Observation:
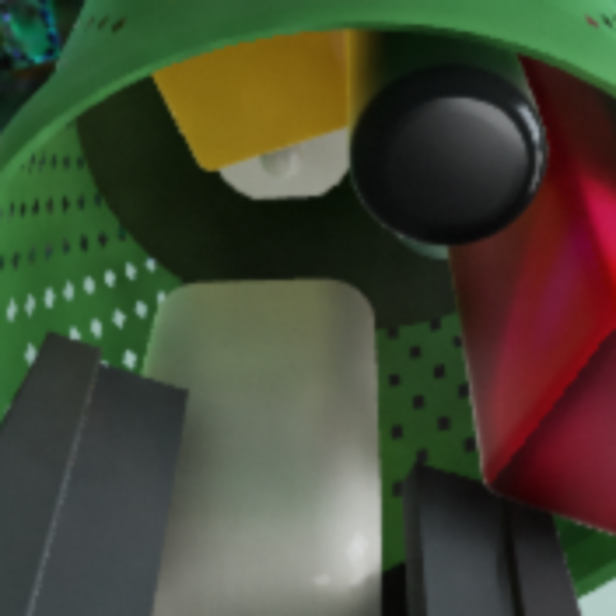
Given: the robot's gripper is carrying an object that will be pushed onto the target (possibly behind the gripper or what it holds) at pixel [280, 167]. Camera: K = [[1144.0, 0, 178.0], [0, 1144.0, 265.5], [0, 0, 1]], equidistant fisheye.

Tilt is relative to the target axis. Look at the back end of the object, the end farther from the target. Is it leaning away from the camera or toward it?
Toward it
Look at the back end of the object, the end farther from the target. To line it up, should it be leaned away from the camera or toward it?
Away
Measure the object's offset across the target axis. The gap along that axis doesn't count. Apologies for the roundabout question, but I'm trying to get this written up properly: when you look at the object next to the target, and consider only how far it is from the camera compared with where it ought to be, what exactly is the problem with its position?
It's too close to the camera
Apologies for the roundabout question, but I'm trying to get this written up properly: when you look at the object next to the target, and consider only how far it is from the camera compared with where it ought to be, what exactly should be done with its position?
Move it farther from the camera
